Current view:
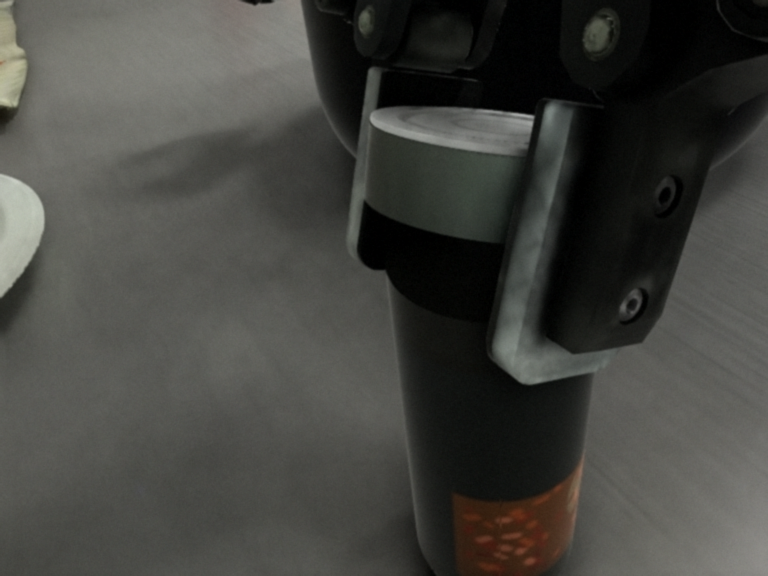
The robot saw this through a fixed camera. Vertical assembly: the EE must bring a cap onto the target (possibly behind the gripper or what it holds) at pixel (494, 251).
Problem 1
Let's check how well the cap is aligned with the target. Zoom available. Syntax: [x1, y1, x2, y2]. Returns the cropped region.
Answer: [280, 50, 690, 460]
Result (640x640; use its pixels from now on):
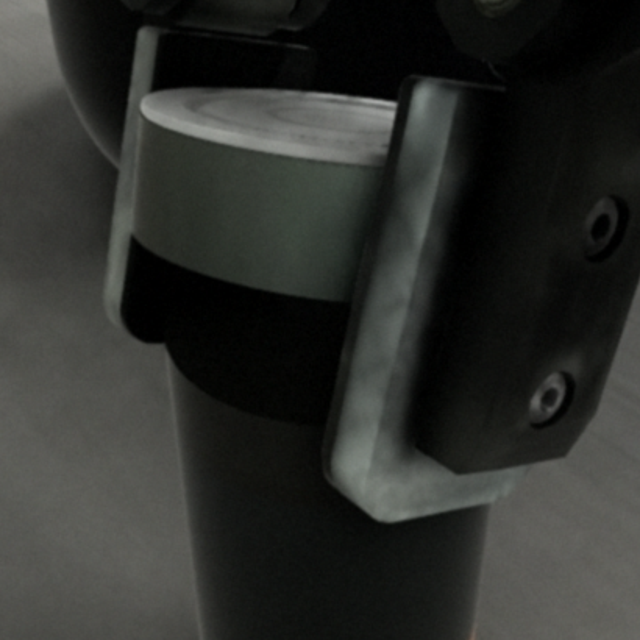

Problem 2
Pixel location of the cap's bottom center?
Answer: (320, 242)

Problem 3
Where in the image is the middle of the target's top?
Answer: (334, 314)

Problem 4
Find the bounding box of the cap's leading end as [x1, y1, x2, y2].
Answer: [132, 196, 517, 305]

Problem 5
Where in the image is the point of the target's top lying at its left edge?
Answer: (162, 316)

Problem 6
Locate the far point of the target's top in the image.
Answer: (333, 228)

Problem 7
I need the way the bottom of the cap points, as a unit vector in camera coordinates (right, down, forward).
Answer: [-0.09, 0.92, 0.38]

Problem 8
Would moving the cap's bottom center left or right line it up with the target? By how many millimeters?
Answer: Right, 2 mm

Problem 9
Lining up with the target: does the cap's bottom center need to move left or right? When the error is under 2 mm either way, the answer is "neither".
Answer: neither

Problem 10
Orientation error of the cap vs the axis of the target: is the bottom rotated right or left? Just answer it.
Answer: Left

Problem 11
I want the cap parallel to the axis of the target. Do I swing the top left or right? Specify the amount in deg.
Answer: Left, 9°

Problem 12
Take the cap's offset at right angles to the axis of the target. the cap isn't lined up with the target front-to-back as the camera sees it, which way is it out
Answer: forward, toward the camera

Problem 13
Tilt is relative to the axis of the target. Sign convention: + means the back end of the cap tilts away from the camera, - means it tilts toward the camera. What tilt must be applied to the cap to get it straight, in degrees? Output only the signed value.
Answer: -16

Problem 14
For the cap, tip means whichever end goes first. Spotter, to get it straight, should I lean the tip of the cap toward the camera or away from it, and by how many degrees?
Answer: Away from the camera, 16°
